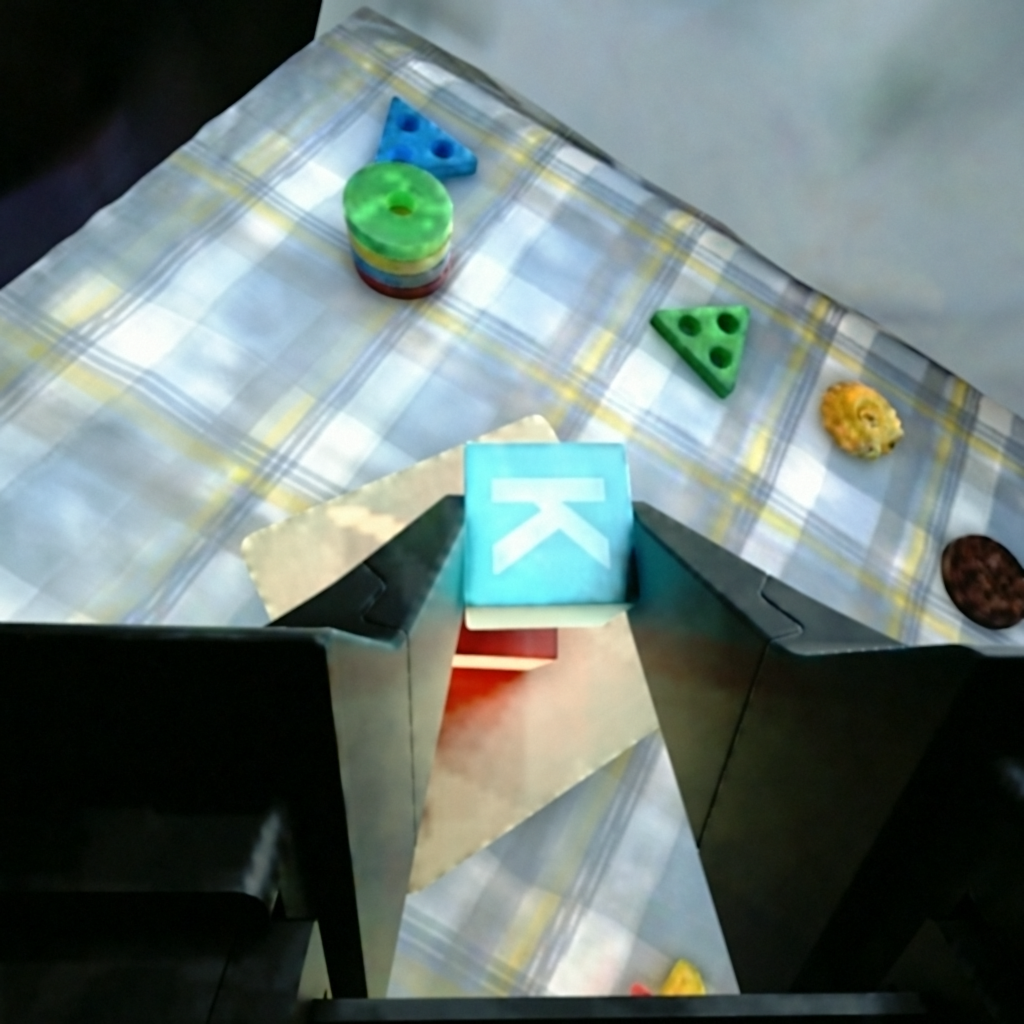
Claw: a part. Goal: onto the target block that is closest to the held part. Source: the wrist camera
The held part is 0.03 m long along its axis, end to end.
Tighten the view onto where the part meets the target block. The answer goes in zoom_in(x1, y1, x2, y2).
zoom_in(370, 380, 680, 690)
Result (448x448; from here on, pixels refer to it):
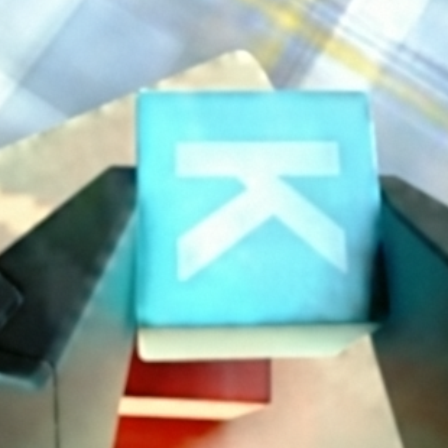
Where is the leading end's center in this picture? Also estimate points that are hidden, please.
(235, 260)
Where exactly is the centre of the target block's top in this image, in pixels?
(193, 317)
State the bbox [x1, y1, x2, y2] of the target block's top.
[105, 230, 274, 405]
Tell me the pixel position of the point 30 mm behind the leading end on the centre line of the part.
(259, 202)
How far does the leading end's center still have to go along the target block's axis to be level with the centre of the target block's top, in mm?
27.2 mm
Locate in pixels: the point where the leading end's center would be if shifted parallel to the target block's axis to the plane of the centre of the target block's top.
(198, 298)
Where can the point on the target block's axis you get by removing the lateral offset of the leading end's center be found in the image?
(230, 282)
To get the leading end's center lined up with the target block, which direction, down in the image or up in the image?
down
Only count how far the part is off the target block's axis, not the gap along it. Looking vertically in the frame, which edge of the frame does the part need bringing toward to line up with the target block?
The bottom edge
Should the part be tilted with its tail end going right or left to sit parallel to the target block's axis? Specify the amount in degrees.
right, 9°
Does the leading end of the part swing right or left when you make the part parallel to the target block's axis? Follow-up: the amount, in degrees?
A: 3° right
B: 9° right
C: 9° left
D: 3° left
C
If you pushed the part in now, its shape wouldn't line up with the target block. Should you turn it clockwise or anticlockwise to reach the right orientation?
Turn it clockwise.
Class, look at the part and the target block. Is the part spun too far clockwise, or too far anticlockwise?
anticlockwise
